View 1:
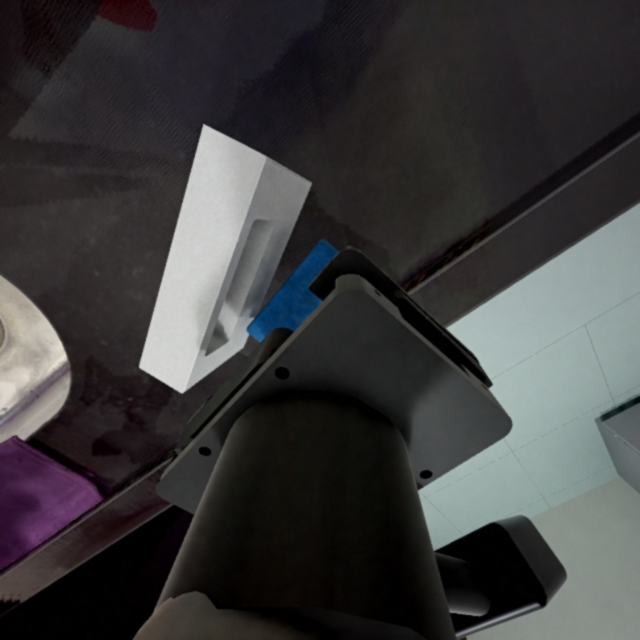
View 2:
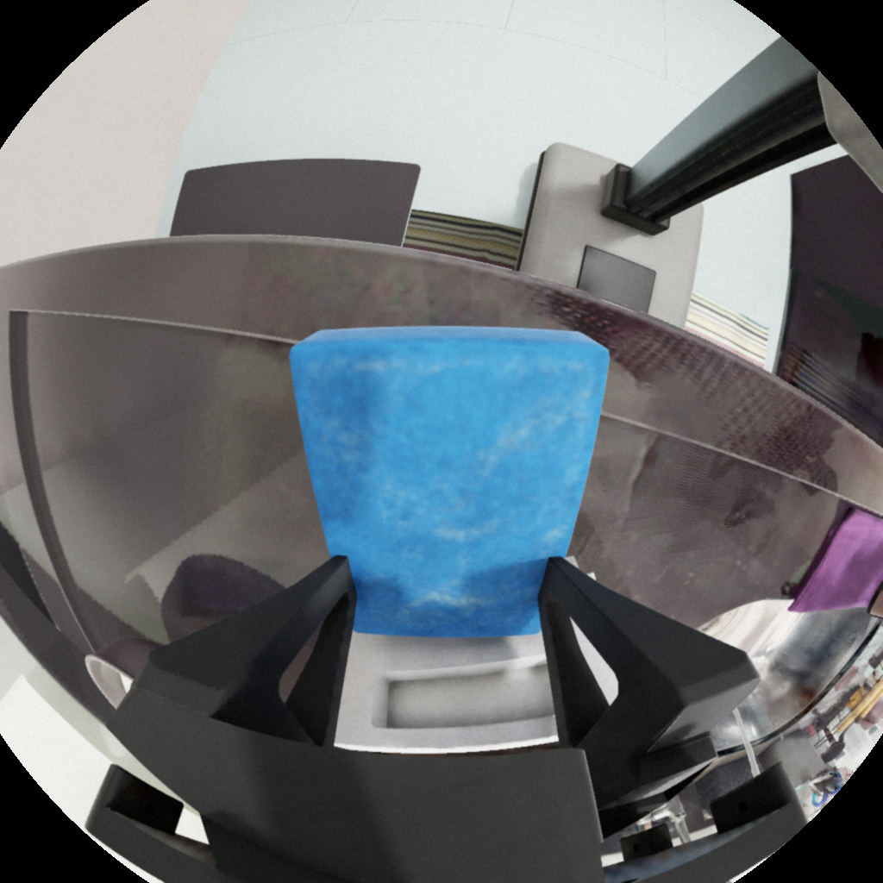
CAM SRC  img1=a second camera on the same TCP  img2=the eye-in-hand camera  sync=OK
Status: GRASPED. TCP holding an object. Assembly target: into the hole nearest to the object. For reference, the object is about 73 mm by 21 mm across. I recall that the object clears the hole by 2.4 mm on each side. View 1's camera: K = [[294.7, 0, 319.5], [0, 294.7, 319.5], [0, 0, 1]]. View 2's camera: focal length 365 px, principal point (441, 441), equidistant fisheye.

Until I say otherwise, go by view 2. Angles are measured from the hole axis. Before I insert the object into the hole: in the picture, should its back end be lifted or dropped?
Dropped
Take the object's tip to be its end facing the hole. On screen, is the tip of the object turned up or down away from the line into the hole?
down
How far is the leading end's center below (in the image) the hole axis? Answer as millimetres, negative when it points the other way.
-30.4
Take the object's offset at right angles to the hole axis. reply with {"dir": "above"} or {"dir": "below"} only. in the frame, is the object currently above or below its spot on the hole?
{"dir": "above"}
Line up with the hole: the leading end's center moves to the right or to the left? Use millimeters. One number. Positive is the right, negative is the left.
+4.3
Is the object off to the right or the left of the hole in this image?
The left
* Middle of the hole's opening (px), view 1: (239, 290)
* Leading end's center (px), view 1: (282, 284)
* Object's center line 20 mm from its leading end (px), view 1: (307, 305)
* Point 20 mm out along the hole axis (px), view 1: (272, 308)
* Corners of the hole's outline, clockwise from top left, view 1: (254, 218), (276, 220), (229, 341), (203, 358)
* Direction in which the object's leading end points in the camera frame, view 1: [-0.75, -0.63, -0.17]
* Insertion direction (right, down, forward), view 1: [-0.87, -0.48, 0.08]
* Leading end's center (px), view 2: (446, 617)
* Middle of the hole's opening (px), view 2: (466, 695)
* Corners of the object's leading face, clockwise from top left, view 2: (361, 594), (532, 596), (540, 635), (352, 634)
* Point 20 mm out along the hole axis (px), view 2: (453, 684)
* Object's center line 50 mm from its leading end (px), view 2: (448, 525)
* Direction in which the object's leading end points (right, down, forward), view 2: [0.00, 0.88, 0.47]
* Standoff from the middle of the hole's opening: 11.8 mm
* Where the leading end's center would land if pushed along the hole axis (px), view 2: (454, 628)
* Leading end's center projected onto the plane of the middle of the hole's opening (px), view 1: (266, 275)
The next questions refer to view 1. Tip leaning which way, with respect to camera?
Toward the camera.
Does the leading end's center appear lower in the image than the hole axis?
No
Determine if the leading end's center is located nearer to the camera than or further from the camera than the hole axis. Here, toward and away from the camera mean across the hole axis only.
Further
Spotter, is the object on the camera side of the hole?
No
